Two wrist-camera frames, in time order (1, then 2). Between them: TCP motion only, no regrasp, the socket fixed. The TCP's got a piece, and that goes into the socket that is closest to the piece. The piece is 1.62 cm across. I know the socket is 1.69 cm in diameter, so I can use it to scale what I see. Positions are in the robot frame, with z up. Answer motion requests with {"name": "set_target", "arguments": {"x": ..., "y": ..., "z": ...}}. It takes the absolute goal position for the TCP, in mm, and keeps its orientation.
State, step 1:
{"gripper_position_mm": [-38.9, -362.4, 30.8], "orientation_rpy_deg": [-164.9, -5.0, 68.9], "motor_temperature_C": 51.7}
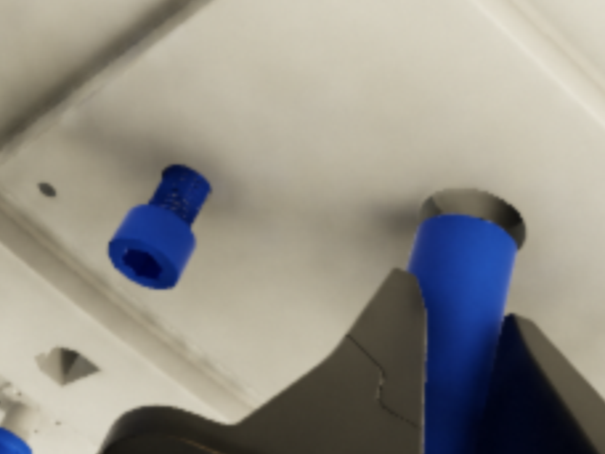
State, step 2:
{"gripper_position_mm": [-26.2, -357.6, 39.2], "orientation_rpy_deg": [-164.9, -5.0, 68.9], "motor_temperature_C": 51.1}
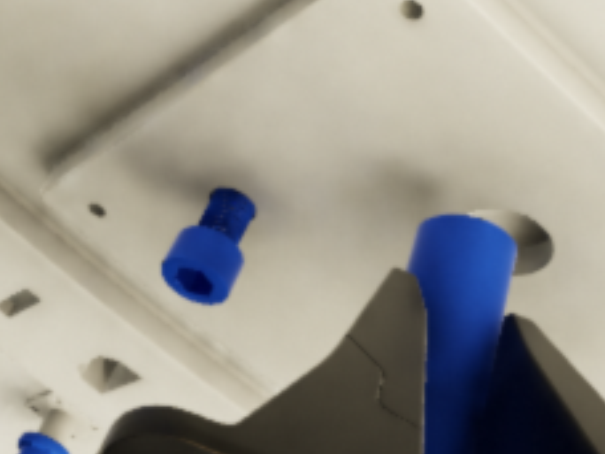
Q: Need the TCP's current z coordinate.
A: 39.2 mm

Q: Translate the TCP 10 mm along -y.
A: {"name": "set_target", "arguments": {"x": -26.2, "y": -367.6, "z": 39.2}}

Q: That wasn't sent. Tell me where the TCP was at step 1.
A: [-38.9, -362.4, 30.8]
